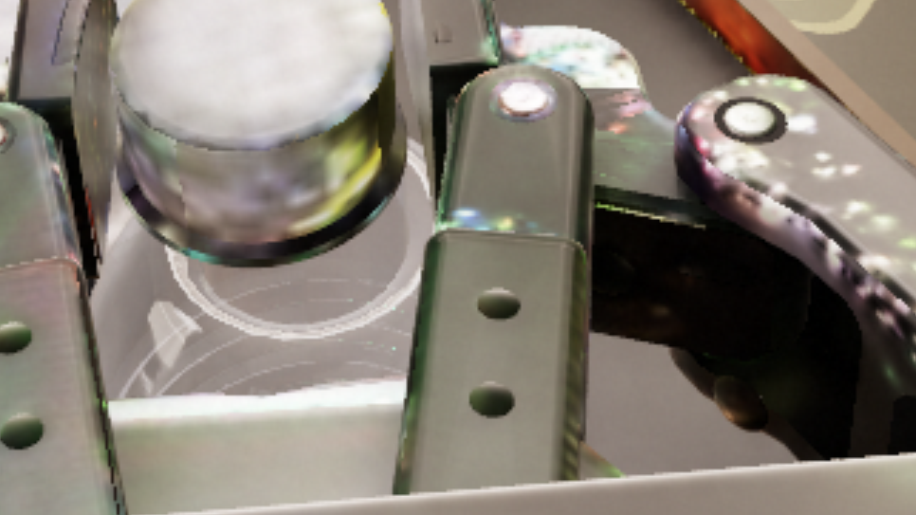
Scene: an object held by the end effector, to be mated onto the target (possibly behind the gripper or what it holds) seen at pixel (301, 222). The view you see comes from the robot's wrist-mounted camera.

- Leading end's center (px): x=261, y=152
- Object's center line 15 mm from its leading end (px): x=250, y=58
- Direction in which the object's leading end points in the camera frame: [0.07, 0.73, 0.68]
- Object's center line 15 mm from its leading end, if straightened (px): x=251, y=57
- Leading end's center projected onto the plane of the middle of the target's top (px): x=274, y=265
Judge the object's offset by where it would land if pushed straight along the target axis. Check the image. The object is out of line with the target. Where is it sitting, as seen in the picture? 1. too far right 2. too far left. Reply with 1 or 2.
2
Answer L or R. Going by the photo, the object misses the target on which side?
L
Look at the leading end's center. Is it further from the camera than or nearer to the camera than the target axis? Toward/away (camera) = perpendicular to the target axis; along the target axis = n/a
Nearer
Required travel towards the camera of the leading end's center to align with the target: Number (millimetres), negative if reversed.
-5.9
